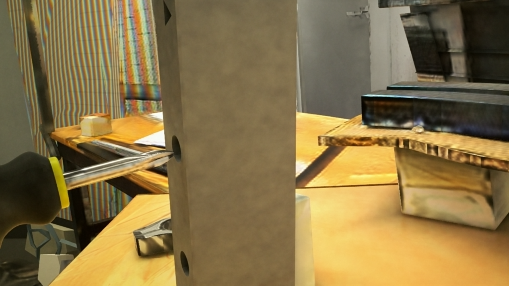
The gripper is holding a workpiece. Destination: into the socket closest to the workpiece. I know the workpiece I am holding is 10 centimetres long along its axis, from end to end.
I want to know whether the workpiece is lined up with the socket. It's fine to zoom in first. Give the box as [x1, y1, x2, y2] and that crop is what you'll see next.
[90, 80, 240, 230]
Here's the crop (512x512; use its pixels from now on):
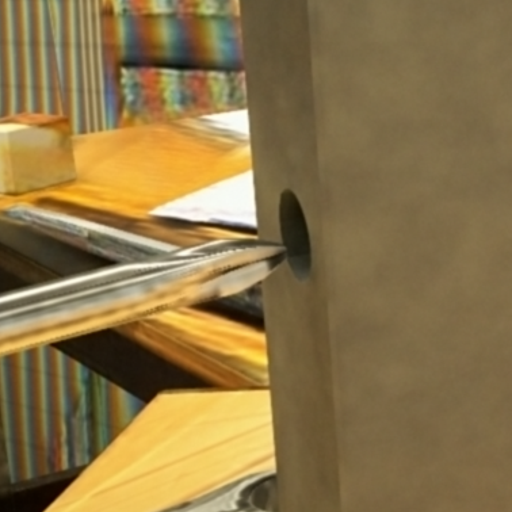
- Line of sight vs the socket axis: 74°
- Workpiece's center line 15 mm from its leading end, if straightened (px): (138, 278)
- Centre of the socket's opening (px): (294, 236)
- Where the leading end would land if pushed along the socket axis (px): (309, 246)
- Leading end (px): (285, 250)

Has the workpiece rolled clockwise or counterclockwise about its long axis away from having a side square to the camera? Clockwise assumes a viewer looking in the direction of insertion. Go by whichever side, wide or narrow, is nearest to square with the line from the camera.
Clockwise
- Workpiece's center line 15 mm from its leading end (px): (140, 288)

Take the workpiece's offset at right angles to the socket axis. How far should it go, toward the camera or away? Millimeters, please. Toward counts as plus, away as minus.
-4.4 mm

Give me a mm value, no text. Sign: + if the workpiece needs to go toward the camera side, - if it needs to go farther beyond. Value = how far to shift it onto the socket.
-4.4
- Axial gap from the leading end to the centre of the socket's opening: 2.6 mm

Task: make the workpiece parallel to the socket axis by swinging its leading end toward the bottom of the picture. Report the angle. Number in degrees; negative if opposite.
4

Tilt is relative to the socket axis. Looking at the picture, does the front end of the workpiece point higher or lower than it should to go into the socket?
higher
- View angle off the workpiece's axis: 75°
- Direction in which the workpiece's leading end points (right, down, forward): [0.89, -0.24, 0.39]
